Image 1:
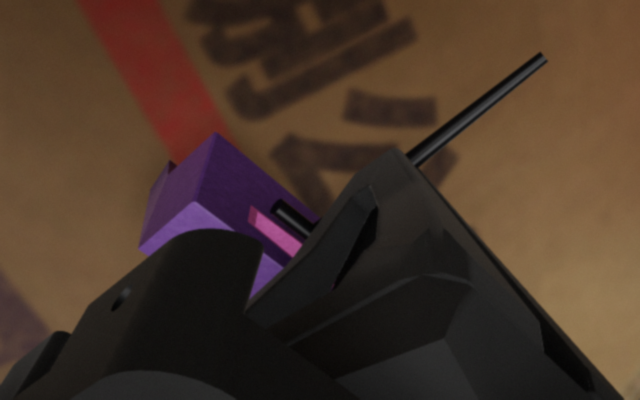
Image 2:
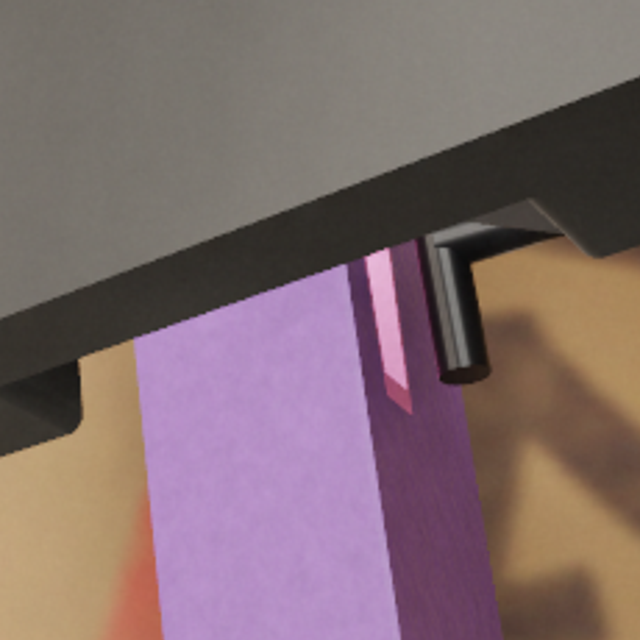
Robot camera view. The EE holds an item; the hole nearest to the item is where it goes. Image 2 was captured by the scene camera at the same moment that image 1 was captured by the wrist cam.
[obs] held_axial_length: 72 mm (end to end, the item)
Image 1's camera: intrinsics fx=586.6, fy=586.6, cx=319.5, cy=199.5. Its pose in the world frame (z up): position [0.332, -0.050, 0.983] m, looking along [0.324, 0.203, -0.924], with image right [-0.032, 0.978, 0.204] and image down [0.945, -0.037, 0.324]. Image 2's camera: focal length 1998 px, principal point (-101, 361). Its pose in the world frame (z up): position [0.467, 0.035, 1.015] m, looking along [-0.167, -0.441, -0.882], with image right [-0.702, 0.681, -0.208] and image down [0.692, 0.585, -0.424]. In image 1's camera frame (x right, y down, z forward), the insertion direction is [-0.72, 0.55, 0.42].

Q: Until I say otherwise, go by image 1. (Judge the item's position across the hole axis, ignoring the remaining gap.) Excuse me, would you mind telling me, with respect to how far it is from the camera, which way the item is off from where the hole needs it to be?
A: Too far from the camera
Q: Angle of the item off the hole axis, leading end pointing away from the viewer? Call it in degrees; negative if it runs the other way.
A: -1
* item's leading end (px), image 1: (308, 241)
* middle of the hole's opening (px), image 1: (297, 250)
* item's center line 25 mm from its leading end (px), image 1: (379, 186)
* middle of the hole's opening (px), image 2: (374, 238)
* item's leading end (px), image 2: (415, 246)
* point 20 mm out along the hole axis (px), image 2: (585, 178)
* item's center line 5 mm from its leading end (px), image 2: (467, 231)
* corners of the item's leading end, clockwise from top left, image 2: (385, 109), (399, 127), (446, 388), (432, 374)
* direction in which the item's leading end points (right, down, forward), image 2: [-0.86, 0.25, 0.45]
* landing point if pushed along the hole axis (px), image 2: (383, 255)
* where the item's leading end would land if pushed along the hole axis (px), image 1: (300, 248)
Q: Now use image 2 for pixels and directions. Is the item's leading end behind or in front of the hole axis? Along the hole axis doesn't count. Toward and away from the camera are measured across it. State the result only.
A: behind
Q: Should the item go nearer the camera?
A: Yes
